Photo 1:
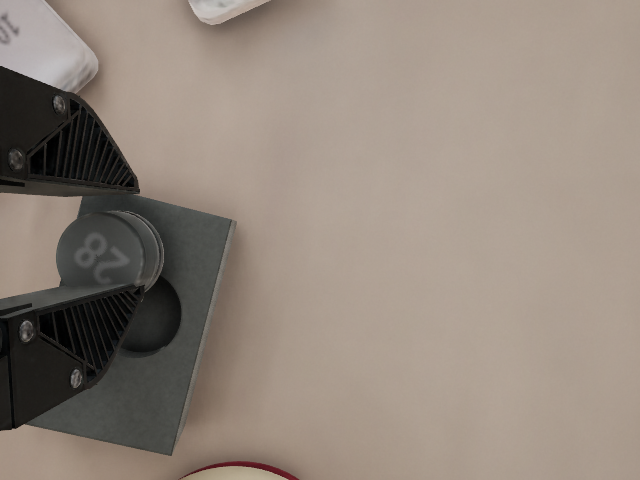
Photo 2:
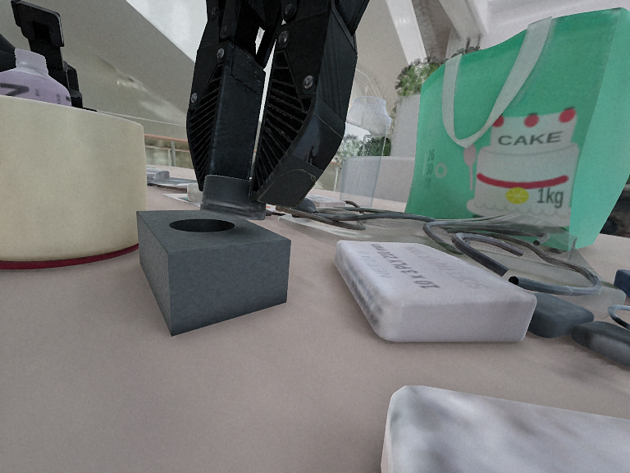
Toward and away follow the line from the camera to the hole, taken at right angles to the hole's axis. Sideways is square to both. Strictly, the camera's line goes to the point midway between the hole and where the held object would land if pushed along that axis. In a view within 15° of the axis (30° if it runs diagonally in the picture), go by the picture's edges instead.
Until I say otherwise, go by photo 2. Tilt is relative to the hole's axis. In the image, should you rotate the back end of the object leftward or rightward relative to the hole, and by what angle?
Leftward, 6°
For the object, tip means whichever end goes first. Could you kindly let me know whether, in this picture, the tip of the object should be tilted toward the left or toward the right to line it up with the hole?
The tip should be tilted toward the right.
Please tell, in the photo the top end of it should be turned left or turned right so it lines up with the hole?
left
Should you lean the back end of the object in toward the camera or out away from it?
toward
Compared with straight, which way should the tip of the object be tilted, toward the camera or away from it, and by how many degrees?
Away from the camera, 6°
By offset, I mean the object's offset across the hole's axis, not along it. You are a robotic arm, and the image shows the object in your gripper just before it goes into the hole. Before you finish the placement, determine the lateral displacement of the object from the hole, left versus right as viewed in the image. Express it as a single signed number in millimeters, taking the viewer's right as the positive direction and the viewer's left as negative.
+14.4 mm
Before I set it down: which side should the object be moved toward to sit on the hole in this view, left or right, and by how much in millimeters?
Left, 14.4 millimeters
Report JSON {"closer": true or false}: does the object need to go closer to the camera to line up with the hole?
{"closer": false}
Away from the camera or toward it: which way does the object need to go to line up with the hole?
away
